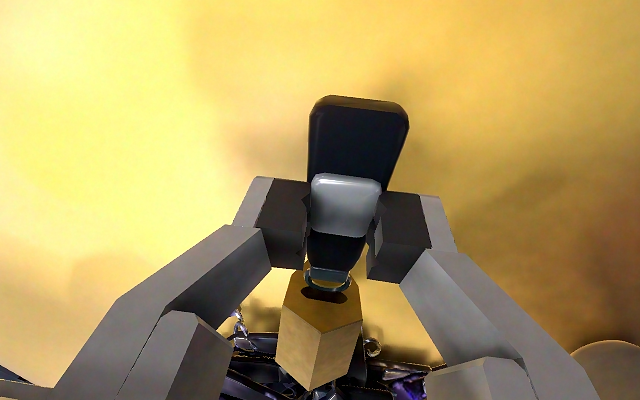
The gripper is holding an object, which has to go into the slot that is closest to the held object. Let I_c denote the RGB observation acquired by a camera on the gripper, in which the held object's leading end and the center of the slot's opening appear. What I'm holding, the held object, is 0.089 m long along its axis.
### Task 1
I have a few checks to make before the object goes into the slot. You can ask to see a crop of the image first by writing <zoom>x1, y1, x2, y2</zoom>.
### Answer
<zoom>220, 140, 400, 320</zoom>
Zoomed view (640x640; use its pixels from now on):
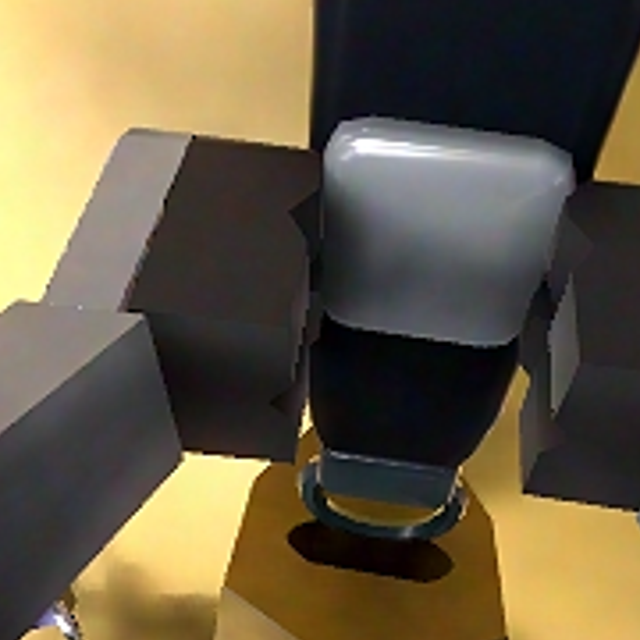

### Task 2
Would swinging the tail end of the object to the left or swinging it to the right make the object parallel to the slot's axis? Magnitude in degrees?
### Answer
0°

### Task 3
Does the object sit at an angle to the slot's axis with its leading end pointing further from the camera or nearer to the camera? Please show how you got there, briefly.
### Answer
If it were straight, the object would be seen about 48° from end-on
It's seen about 22° from end-on
Its tail end leans 48 - 22 = 26° nearer to the camera, so its leading end points further from the camera
Answer: further

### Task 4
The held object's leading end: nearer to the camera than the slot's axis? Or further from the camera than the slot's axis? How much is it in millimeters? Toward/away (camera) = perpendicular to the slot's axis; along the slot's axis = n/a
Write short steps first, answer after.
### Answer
Leading end at x=374, y=533, slot at x=370, y=549
Gap along the axis ≈ 2.7 mm
Pushed straight in, it lands at x=370, y=549
Its miss has a component of 0.7 px further from the camera
Scale that way ≈ 5.44 px/mm
Offset = 0.7 / 5.44 = 0.1 mm
Answer: 0.1 mm further
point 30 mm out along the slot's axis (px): x=410, y=358
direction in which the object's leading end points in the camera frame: [-0.06, 0.68, 0.73]
